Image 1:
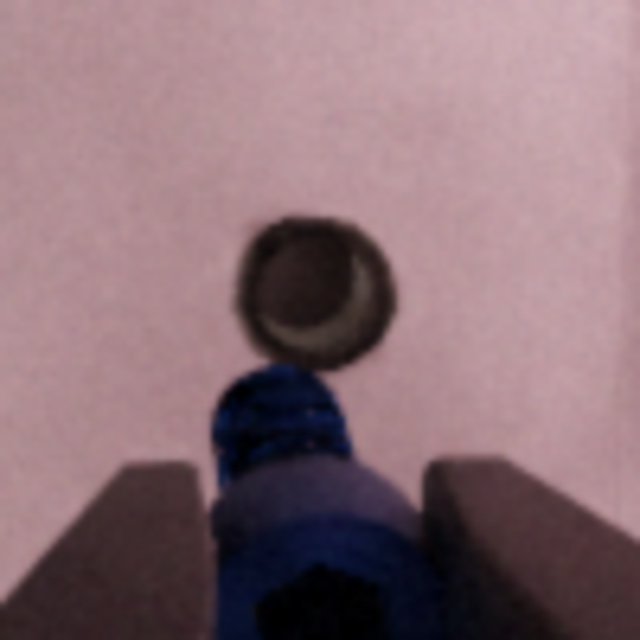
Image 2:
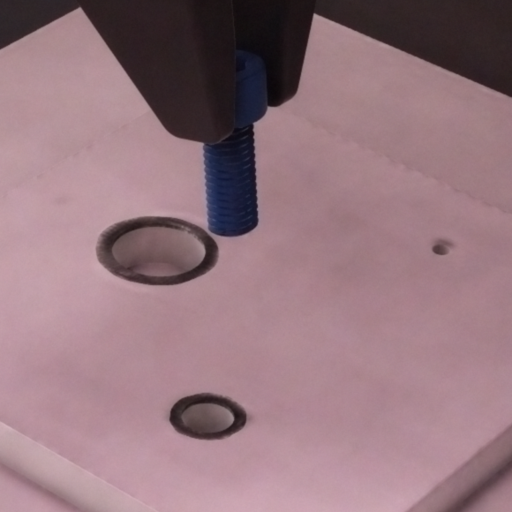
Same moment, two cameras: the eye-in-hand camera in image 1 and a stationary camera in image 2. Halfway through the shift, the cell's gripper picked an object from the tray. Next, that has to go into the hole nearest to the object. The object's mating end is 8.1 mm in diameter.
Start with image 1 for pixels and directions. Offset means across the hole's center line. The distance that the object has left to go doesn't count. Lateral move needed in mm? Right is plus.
6 mm
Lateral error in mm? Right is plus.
-6 mm
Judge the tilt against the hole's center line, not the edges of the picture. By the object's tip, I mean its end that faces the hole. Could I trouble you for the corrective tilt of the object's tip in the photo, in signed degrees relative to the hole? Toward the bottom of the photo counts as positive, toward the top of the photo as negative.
+8°
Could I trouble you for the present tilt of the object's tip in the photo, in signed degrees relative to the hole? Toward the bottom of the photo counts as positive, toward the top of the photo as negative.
-8°
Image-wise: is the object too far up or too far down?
Too far down
